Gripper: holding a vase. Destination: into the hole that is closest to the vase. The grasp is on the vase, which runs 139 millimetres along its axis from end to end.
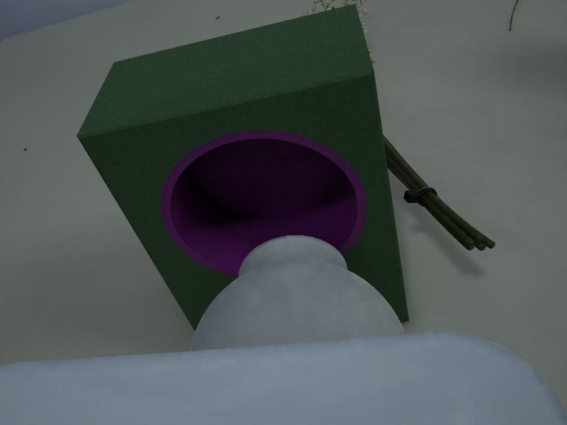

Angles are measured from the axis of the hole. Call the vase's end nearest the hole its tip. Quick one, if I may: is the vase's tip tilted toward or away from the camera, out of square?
Away
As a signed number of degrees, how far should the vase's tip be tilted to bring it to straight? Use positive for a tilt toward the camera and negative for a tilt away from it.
+6°
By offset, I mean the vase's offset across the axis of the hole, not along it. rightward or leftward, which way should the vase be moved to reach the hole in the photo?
leftward
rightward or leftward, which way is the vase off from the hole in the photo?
rightward
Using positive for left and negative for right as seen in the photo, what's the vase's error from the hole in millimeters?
-12.1 mm
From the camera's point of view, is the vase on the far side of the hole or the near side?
The far side
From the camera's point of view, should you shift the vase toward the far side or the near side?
The near side
